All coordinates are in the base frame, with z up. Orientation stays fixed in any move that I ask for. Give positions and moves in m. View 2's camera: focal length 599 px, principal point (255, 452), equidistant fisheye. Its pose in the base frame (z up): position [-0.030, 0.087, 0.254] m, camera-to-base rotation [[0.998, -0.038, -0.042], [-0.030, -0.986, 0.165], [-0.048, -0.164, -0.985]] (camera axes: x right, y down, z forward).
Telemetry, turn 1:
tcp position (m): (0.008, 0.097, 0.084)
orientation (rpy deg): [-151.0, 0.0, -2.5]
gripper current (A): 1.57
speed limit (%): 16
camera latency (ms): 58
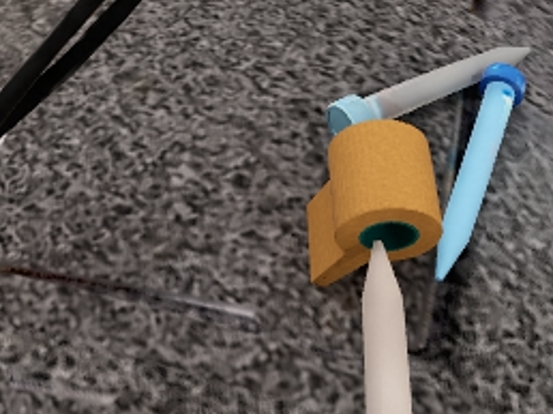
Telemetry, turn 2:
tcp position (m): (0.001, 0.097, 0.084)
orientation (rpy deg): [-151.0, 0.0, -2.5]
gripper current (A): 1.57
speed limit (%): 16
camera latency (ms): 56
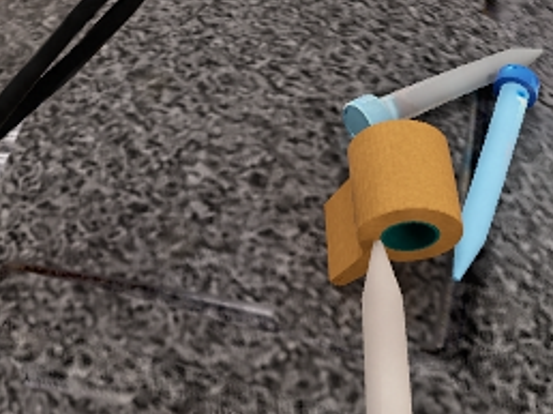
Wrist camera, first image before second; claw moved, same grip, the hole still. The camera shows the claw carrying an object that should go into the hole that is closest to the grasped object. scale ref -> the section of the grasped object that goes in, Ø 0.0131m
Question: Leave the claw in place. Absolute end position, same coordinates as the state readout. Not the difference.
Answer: (0.001, 0.097, 0.084)

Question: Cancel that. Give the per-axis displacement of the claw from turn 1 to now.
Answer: (-0.007, 0.000, 0.000)
